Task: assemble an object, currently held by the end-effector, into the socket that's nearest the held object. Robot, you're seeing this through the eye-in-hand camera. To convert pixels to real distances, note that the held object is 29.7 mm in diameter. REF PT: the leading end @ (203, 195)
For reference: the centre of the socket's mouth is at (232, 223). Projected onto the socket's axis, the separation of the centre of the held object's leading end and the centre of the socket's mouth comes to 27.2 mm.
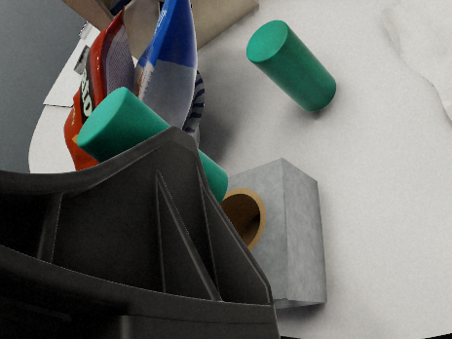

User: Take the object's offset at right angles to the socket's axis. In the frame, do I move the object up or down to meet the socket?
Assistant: down

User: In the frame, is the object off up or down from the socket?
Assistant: up

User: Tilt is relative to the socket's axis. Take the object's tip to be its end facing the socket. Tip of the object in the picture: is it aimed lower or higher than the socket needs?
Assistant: lower

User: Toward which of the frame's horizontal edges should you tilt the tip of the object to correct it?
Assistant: Toward the top edge

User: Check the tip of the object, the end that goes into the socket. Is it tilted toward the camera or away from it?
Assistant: Toward the camera

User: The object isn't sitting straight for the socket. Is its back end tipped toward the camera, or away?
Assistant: Away
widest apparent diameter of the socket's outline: 65 px
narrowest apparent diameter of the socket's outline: 48 px
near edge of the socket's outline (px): (256, 234)
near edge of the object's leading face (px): (222, 202)
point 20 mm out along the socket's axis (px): (206, 212)
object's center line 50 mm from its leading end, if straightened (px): (113, 148)
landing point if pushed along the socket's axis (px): (239, 211)
